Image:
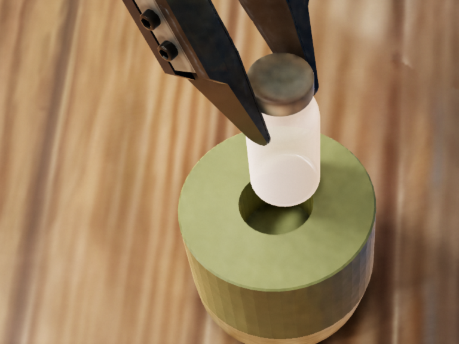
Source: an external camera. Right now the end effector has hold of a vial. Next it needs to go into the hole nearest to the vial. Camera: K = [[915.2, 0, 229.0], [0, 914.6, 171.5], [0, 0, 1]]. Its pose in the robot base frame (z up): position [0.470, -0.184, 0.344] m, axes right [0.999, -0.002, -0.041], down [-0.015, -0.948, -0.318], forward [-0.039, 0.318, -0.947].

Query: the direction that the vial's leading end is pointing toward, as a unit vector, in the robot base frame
[0.04, -0.29, -0.96]
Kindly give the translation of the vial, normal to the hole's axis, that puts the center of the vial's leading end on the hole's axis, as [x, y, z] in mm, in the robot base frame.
[-3.4, -6.8, 1.9]
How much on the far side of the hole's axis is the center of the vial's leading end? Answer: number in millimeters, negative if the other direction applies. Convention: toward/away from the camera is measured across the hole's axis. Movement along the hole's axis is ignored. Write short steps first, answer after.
Leading end at [285, 179], hole at [275, 202]
Gap along the axis ≈ 2.8 mm
Pushed straight in, it lands at [285, 184]
Its miss has a component of 17.0 px to the far side
Scale that way ≈ 2.48 px/mm
Offset = 17.0 / 2.48 = 6.9 mm
So: 6.9
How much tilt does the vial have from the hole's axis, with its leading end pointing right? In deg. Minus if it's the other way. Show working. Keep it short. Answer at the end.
Leading end at [285, 179]
50 mm back along its center line: [280, 80]
If it were straight, that would be at [276, 80]
The difference has a component of 3.7 px right
At about 3.48 px/mm, that's 3.7 / 3.48 = 1.1 mm
Its back end leans asin(1.1 / 50) = 1° that way, so its leading end points left
So: -1
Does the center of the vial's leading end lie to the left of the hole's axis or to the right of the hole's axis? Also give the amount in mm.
right, 3.8 mm
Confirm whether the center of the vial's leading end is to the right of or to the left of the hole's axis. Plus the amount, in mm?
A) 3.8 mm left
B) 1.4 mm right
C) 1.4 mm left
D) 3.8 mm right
D
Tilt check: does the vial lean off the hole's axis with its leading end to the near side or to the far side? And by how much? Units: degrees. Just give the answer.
0°
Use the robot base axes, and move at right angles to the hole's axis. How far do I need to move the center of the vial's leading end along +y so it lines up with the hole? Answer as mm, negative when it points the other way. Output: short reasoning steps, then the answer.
Move right ≈ -3.8 mm, along [1.00, 0.07, 0.04]
Move to the far side ≈ -6.9 mm, along [-0.06, 0.95, -0.30]
y: -3.8 × 0.07 + -6.9 × 0.95 = -6.8 mm
So: -6.8
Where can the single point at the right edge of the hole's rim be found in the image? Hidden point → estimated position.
[313, 199]
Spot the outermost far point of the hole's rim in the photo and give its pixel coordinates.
[273, 172]
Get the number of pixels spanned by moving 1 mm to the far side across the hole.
2.5
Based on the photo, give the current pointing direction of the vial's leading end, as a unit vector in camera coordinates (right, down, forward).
[0.08, 0.58, 0.81]
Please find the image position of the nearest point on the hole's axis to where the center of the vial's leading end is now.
[275, 198]
